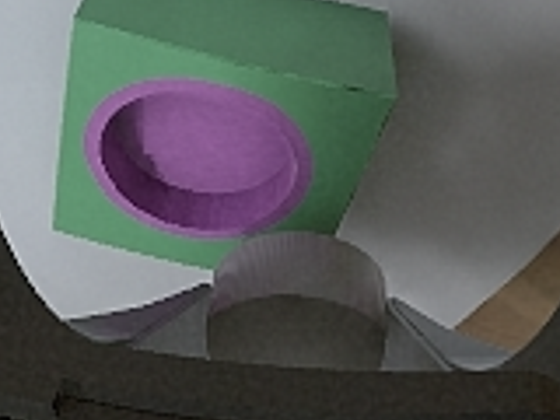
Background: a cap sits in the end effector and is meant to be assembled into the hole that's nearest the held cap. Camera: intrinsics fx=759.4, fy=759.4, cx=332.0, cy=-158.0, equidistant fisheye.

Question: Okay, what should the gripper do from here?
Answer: Swing the cap's tail end 5° to the far side, pivoting on its leading end. Shift the cap 24.5 mm left and 26.3 mm to the near side. Then push it straight in.
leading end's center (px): (303, 289)
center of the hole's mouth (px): (196, 166)
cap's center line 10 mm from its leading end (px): (301, 323)
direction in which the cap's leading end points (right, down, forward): [0.01, -0.26, 0.96]
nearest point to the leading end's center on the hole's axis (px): (190, 198)
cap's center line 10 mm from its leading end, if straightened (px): (302, 326)
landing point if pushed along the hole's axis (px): (304, 257)
